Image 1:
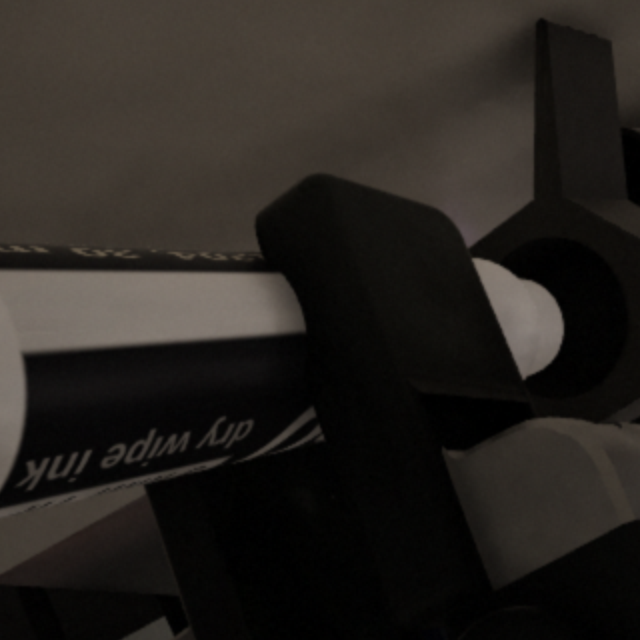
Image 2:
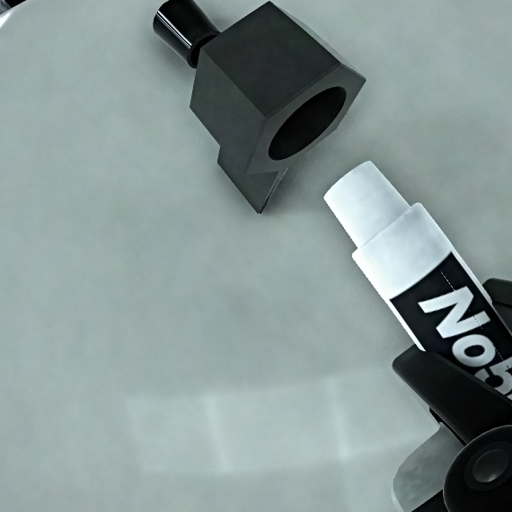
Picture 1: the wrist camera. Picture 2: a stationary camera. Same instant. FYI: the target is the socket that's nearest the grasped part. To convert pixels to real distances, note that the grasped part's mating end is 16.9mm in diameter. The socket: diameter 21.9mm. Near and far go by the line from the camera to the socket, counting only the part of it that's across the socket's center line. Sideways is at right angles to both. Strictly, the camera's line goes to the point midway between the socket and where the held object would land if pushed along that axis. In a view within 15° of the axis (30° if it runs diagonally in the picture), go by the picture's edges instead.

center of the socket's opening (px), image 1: (552, 318)
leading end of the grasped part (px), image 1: (518, 327)
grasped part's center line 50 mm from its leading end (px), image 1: (279, 351)
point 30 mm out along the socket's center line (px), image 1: (434, 334)
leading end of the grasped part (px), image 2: (347, 180)
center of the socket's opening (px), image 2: (308, 125)
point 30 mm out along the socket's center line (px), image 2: (404, 231)
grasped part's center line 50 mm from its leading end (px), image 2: (491, 375)
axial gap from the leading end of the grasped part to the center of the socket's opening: 15 mm
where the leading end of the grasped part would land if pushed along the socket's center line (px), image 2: (300, 128)
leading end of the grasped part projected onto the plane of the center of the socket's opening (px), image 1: (571, 320)
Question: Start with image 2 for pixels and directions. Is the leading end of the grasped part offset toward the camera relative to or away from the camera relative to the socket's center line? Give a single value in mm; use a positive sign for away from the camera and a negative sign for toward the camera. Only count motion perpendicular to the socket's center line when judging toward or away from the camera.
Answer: -2
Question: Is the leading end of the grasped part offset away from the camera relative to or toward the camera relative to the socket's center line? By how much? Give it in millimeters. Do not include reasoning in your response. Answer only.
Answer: toward, 2 mm
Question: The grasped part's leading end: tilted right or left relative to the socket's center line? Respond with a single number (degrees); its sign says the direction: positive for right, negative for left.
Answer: 3
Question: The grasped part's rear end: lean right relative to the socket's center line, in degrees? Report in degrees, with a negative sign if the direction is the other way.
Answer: -3
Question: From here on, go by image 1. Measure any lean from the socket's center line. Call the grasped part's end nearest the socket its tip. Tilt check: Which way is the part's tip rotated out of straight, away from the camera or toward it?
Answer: The tip is rotated 3° away from the camera.
